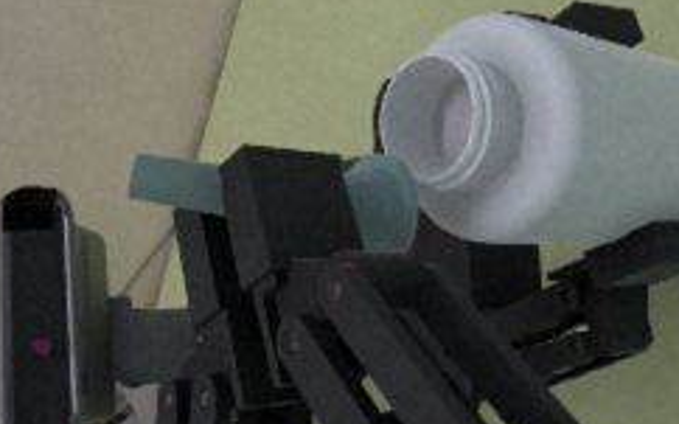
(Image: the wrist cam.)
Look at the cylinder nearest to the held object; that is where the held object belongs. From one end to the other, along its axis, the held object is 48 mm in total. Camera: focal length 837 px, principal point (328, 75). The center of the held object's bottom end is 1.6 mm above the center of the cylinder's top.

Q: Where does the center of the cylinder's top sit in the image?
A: (424, 116)

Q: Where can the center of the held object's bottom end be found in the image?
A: (375, 214)

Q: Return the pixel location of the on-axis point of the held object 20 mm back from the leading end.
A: (283, 199)

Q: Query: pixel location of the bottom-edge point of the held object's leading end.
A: (365, 276)

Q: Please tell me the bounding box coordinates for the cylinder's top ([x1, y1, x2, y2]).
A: [376, 48, 478, 185]

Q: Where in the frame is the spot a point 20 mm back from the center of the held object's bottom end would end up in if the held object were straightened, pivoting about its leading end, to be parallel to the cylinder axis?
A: (286, 209)

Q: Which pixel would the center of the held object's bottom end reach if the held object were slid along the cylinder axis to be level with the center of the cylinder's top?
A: (382, 215)

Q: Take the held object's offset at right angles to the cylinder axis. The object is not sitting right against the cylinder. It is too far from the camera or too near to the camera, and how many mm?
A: Too far from the camera, by 7.7 mm.

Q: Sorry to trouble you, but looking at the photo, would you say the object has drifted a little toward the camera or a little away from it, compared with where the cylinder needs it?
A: away

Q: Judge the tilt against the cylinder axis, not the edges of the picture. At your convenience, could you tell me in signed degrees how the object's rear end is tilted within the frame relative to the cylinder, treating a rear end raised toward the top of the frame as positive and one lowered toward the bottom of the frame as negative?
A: +4°

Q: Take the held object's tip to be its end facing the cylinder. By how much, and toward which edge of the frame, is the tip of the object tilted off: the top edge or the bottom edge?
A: 4° toward the bottom edge

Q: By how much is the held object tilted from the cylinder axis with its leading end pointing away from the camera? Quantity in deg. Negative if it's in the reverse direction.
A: -4

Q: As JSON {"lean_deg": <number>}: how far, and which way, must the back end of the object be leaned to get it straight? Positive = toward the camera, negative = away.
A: {"lean_deg": 4}
